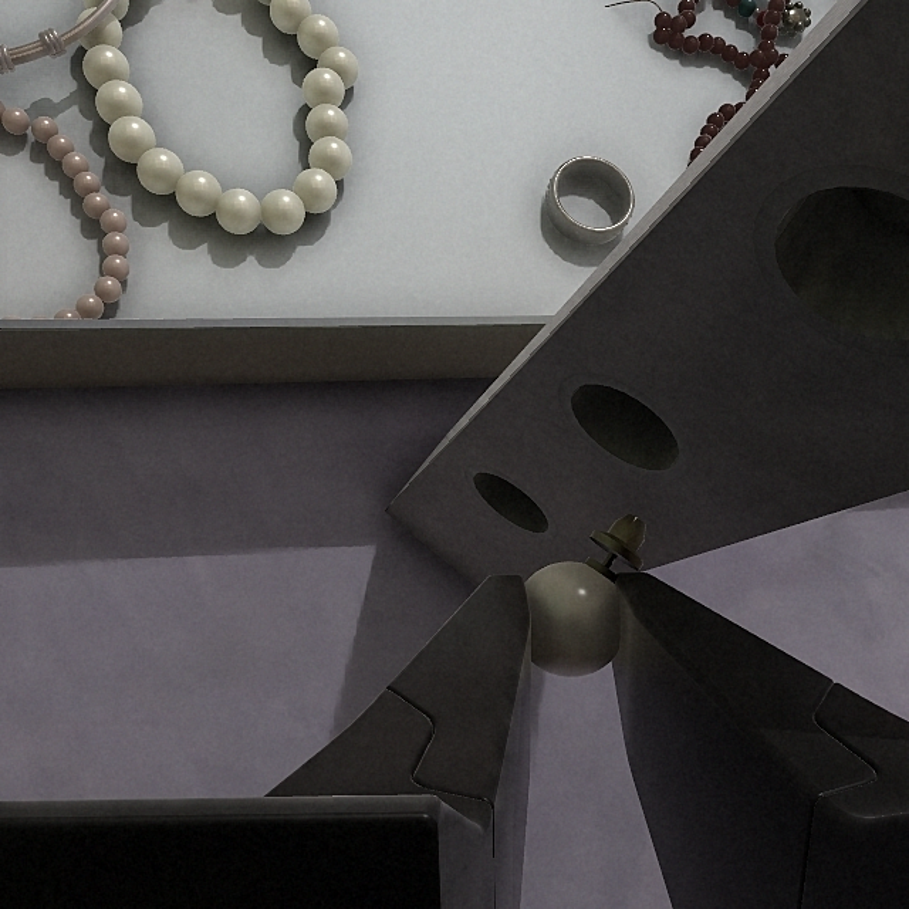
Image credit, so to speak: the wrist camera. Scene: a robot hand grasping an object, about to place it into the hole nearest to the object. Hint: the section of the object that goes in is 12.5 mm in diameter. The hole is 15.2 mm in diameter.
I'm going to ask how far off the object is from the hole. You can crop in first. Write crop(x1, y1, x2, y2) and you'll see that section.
crop(480, 340, 880, 740)
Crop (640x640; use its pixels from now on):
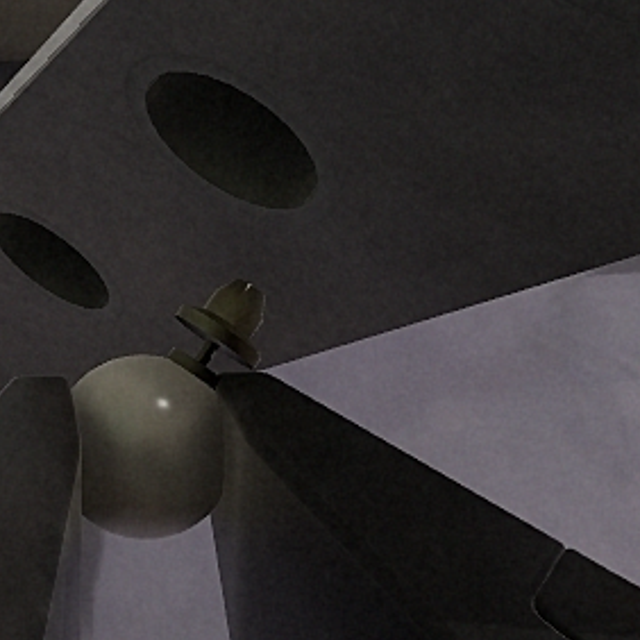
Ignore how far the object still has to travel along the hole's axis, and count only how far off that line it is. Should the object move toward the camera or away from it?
away
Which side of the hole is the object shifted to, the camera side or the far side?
The camera side, 1.8 mm.
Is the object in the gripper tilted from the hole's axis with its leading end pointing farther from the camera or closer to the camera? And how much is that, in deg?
17° closer
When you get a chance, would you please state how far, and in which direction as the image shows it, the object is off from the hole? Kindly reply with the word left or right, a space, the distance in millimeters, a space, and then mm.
right 7.5 mm
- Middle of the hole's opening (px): (229, 142)
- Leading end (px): (252, 285)
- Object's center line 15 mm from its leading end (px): (135, 458)
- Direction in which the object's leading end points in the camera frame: [0.57, -0.81, 0.08]
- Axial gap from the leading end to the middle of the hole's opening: 9.5 mm
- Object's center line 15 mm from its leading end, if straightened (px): (139, 450)
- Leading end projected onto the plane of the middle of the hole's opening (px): (319, 188)
